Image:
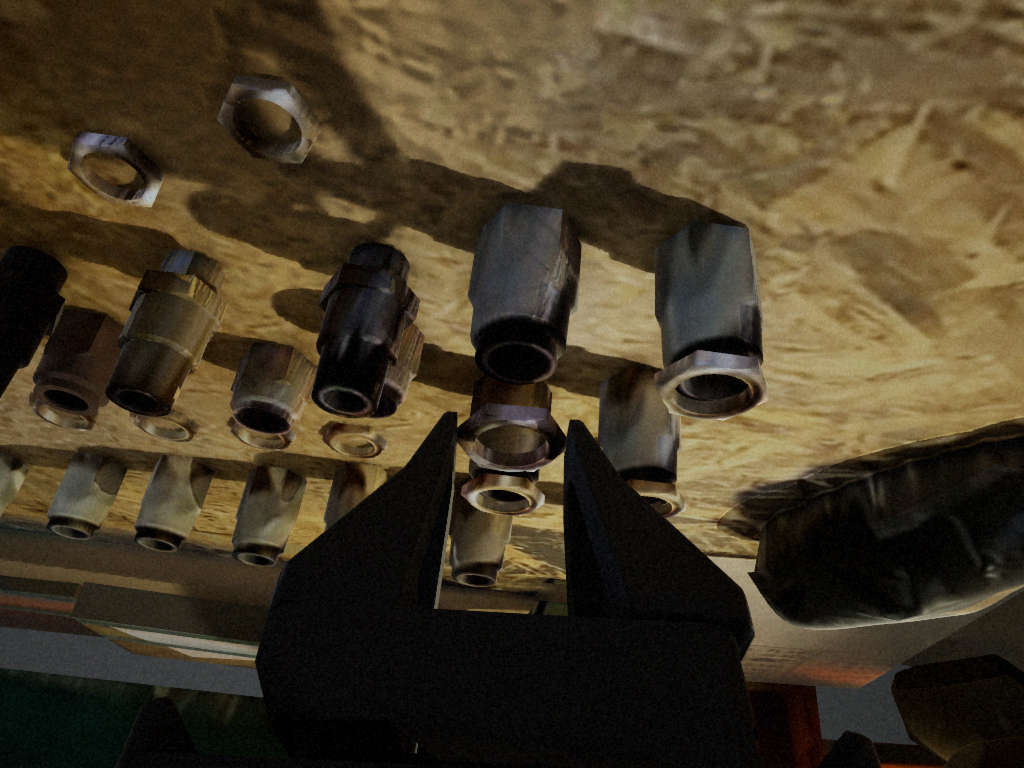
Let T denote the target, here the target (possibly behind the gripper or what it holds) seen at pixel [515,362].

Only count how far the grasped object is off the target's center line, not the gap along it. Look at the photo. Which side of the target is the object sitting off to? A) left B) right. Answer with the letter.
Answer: B
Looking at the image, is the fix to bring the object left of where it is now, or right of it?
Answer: The fix is to bring it left.
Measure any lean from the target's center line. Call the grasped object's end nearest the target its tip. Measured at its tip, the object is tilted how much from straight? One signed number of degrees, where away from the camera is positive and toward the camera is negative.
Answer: +5°
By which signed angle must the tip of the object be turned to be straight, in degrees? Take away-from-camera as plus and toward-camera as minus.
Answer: -5°
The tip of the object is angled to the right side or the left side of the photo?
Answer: It is angled to the left side.
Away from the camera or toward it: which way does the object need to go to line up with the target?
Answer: toward
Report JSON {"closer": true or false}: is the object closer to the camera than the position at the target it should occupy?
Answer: {"closer": false}
